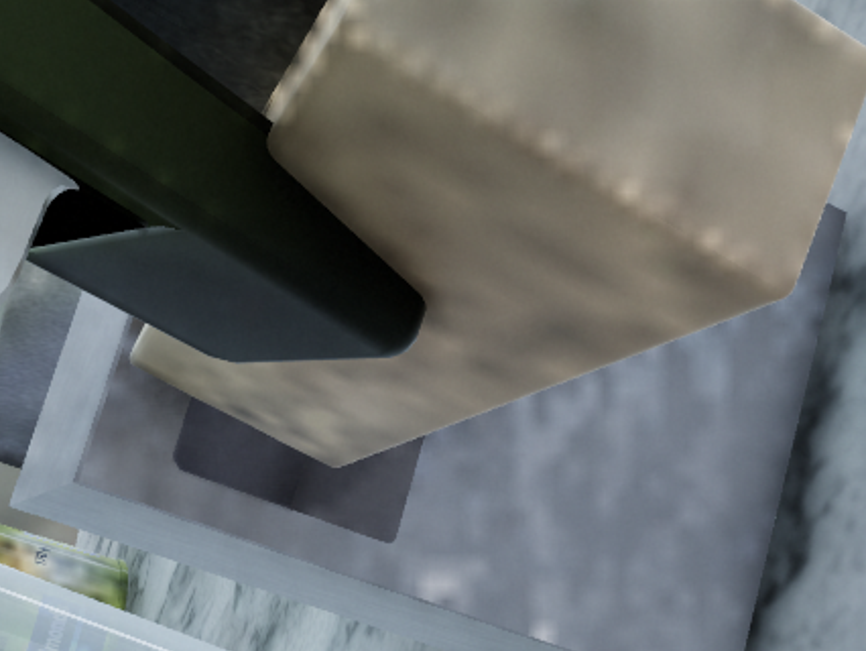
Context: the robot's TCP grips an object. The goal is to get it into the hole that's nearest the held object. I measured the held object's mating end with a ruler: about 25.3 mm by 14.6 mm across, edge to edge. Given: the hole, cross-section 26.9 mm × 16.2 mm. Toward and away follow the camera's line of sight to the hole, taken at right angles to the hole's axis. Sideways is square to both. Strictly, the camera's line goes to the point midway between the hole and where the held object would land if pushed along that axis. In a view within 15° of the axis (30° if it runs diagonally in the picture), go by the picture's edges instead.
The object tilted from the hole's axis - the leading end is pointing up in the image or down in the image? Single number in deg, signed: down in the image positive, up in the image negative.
3

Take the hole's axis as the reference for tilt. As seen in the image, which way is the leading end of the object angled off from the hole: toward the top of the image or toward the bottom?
bottom

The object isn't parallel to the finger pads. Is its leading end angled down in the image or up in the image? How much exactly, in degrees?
Up, 1°

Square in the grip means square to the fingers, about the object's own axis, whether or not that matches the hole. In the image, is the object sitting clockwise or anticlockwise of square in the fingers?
clockwise

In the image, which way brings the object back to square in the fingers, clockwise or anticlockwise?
anticlockwise

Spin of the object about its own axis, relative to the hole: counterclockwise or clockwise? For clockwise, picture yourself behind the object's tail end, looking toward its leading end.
Clockwise

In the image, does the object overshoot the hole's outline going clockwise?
Yes.

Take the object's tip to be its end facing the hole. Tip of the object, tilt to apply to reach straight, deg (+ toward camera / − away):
4°

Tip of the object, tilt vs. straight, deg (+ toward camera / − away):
-4°

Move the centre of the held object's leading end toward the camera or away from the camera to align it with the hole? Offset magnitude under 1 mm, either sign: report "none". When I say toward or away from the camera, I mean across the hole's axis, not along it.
Away

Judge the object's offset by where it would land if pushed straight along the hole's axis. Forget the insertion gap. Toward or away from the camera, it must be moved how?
Away from the camera

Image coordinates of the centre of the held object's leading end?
(260, 358)

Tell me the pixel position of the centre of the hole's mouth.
(305, 436)

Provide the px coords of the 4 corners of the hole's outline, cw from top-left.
(214, 322), (433, 408), (393, 545), (168, 465)

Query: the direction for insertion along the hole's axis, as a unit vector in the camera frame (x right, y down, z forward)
[-0.33, 0.06, 0.94]

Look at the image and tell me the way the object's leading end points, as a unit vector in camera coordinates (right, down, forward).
[-0.26, 0.09, 0.96]

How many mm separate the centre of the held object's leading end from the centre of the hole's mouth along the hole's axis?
3.4 mm

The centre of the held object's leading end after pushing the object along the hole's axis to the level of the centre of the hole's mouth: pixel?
(251, 363)

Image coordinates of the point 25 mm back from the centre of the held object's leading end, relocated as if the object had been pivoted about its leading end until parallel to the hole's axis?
(350, 313)

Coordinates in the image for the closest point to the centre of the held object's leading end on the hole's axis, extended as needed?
(316, 433)
